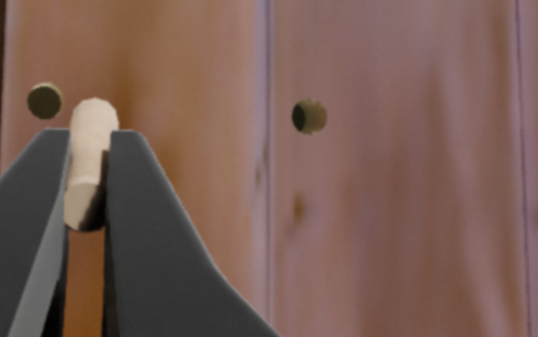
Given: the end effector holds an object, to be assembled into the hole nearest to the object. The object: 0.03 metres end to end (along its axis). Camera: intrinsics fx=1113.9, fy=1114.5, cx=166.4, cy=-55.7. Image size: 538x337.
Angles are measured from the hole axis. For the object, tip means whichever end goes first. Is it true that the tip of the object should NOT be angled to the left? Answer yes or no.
no

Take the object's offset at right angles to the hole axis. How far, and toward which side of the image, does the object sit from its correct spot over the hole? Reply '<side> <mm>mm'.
right 4.8mm

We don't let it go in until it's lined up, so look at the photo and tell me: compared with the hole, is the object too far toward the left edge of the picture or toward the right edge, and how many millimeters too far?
Toward the right edge, 4.8 mm

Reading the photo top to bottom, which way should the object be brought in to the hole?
Toward the top

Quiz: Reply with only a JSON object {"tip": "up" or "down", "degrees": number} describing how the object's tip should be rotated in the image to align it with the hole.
{"tip": "down", "degrees": 17}

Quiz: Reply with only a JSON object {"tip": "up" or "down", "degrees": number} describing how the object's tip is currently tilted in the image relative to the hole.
{"tip": "up", "degrees": 17}

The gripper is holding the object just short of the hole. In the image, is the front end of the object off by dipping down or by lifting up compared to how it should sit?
up
